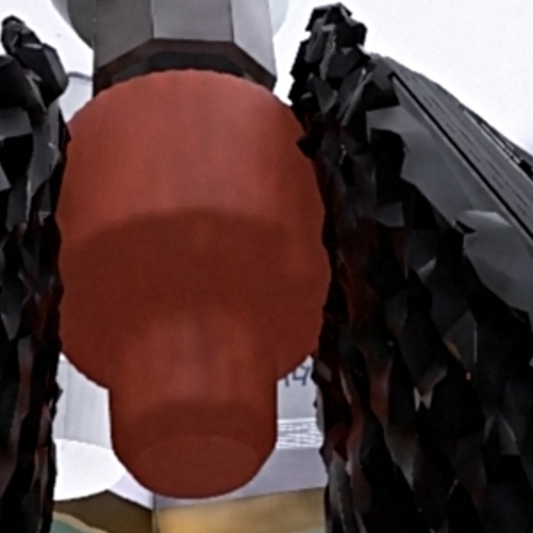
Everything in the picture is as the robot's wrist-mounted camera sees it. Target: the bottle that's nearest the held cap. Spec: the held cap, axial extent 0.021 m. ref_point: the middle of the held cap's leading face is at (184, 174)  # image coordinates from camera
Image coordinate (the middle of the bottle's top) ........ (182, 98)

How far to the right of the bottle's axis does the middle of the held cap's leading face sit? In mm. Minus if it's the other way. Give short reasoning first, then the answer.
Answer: Leading end at (184, 174), bottle at (182, 98)
Gap along the axis ≈ 6.5 mm
Pushed straight on, it lands at (182, 100)
Its miss has a component of 0.3 px right
Scale that way ≈ 13.43 px/mm
Offset = 0.3 / 13.43 = 0.0 mm
So: 0.0

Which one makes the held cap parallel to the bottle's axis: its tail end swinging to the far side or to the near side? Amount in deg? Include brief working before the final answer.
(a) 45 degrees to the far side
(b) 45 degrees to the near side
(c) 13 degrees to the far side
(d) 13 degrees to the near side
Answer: If it were straight, the held cap would be seen about 58° from end-on
It's seen about 45° from end-on
Its tail end leans 58 - 45 = 13° to the near side, so its leading end points to the far side
So: c
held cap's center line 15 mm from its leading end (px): (191, 364)
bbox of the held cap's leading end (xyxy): [47, 68, 319, 262]
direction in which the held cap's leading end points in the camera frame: [-0.04, -0.62, 0.79]
